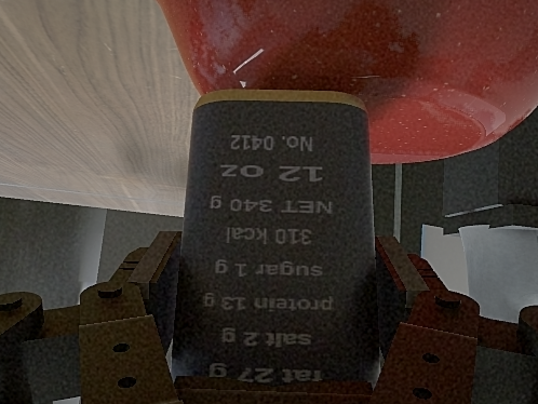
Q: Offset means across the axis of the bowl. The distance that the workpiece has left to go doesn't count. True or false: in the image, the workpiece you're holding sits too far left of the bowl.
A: True
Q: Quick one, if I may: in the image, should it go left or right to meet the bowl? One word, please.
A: right
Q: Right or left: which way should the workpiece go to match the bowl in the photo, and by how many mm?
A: Right, 26.2 mm
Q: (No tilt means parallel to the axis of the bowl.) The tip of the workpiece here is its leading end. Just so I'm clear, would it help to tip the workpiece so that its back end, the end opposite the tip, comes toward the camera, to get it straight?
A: No
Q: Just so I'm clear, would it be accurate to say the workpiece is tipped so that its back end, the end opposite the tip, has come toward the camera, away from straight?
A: Yes
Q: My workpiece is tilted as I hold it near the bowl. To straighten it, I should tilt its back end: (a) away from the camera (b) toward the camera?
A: a
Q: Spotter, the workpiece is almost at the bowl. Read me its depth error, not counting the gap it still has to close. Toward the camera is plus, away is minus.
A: +12.6 mm
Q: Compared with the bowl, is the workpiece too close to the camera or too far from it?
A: Too close
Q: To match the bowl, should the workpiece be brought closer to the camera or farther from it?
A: Farther
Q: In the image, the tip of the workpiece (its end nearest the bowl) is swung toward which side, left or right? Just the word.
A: left
